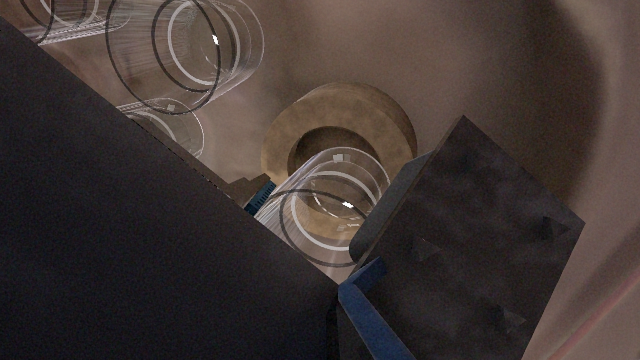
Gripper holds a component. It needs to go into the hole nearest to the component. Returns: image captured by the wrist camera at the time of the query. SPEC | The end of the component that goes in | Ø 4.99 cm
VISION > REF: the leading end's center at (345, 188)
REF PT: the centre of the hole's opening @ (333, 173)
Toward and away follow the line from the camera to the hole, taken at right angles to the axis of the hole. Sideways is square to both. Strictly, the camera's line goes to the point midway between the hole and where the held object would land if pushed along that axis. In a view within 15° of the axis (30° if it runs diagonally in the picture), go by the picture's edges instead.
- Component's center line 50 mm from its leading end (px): (319, 241)
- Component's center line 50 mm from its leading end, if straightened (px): (320, 241)
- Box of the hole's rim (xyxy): [287, 125, 383, 216]

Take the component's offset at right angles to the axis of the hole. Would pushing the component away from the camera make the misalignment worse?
Yes

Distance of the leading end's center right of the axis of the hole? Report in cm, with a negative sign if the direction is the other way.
0.9

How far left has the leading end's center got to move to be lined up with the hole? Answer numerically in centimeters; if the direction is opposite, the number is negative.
0.9

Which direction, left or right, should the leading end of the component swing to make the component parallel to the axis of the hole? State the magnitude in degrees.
0°
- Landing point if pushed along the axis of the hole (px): (346, 187)
